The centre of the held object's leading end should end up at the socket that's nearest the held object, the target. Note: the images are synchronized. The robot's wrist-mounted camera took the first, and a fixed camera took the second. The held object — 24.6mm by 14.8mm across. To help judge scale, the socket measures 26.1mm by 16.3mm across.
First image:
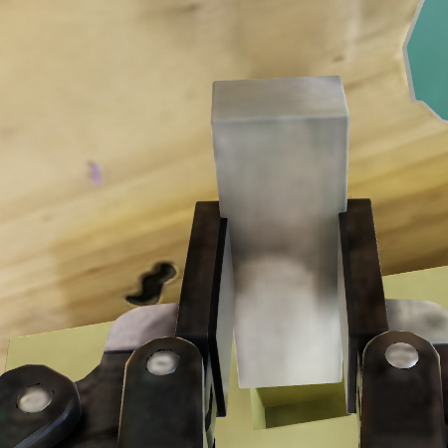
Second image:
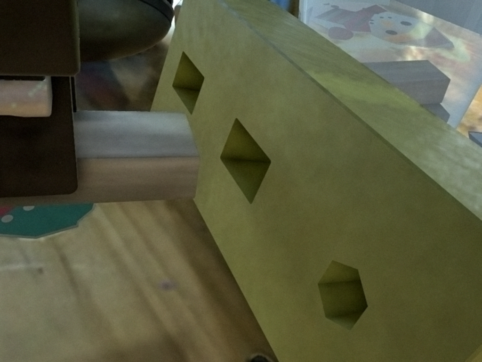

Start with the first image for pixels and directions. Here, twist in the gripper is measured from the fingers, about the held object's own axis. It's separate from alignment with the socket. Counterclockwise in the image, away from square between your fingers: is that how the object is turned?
Yes
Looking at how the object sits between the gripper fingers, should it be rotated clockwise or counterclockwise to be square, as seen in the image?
Clockwise
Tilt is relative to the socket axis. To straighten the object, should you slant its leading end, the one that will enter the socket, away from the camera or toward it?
away
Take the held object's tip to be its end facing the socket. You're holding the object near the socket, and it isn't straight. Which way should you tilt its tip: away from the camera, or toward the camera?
away
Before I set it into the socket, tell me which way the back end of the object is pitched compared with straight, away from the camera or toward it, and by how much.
Away from the camera by 10.5°
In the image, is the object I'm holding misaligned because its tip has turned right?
No
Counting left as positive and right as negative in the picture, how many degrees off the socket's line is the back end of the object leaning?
-10.5°
